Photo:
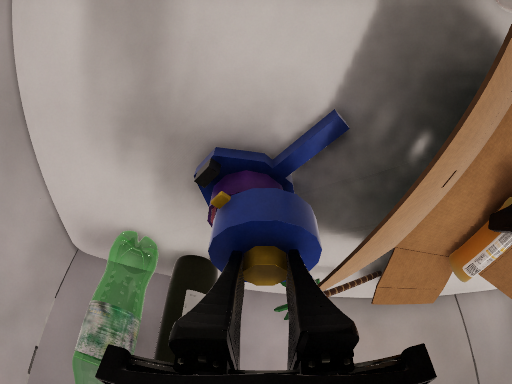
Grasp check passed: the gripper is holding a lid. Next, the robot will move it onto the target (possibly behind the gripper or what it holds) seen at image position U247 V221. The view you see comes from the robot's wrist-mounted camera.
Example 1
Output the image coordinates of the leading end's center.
(264, 226)
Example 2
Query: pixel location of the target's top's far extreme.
(247, 244)
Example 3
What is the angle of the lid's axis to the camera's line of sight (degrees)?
49 degrees
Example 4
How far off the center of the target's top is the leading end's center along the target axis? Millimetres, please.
15 mm
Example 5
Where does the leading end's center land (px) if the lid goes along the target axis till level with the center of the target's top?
(265, 210)
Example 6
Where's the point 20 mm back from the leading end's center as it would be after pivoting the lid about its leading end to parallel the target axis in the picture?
(264, 250)
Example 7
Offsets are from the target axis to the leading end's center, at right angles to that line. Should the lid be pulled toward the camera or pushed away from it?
pushed
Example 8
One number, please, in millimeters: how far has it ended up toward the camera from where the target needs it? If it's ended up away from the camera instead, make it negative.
+13 mm
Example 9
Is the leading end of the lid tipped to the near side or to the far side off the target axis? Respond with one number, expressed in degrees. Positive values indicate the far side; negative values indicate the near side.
+1
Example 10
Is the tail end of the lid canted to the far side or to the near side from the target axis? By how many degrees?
near side, 1 degree
